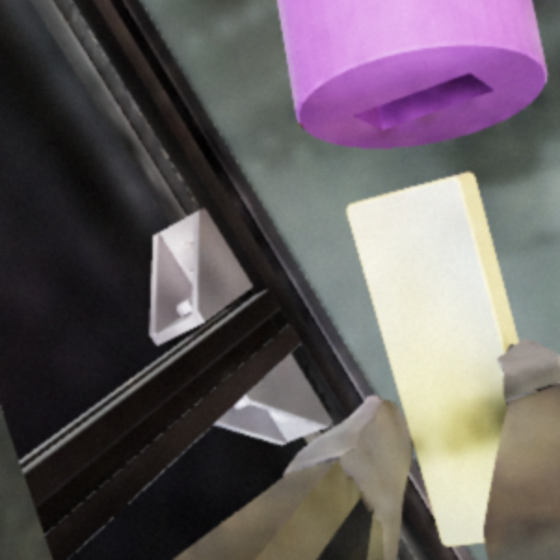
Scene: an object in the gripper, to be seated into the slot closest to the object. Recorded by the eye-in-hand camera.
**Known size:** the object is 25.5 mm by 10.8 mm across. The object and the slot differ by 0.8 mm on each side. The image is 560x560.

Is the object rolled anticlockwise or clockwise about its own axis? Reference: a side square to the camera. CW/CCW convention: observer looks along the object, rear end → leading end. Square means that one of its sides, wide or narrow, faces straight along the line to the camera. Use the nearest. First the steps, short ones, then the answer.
Across its leading end, its midline runs from [354, 202] to [466, 172]
Square to the camera, that would run from [349, 204] to [469, 171]
So it's rolled about 22° anticlockwise
Final answer: Anticlockwise

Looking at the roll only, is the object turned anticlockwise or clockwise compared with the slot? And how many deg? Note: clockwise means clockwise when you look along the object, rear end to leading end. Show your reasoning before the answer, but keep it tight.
Across its leading end, its midline runs from [354, 202] to [466, 172]
Matched to the slot, that would run from [356, 202] to [465, 173]
So it's rolled about 3° clockwise
Final answer: 3 deg clockwise

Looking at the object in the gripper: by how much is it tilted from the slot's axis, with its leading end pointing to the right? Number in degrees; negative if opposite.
-5

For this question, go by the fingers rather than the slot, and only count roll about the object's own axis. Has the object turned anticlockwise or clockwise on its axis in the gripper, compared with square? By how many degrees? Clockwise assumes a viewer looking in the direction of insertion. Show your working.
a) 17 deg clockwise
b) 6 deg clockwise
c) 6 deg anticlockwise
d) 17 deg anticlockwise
Across its leading end, its midline runs from [354, 202] to [466, 172]
Square in the fingers, that would run from [352, 203] to [468, 172]
So it's rolled about 6° anticlockwise
Final answer: c

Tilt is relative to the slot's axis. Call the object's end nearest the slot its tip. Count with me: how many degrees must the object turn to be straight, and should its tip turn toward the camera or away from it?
17 degrees, away from the camera.

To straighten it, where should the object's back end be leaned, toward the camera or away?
It should be leaned toward the camera.

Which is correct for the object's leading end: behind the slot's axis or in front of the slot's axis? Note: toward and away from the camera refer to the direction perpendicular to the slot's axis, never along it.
Behind

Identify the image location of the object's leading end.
[409, 187]

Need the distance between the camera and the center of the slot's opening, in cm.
19.0 cm

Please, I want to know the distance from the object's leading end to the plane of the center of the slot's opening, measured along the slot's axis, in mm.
16.7

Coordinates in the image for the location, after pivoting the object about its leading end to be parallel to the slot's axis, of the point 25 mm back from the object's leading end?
[430, 306]

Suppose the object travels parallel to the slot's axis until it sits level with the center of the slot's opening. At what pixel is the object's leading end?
[395, 111]

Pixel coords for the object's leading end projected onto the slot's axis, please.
[438, 179]
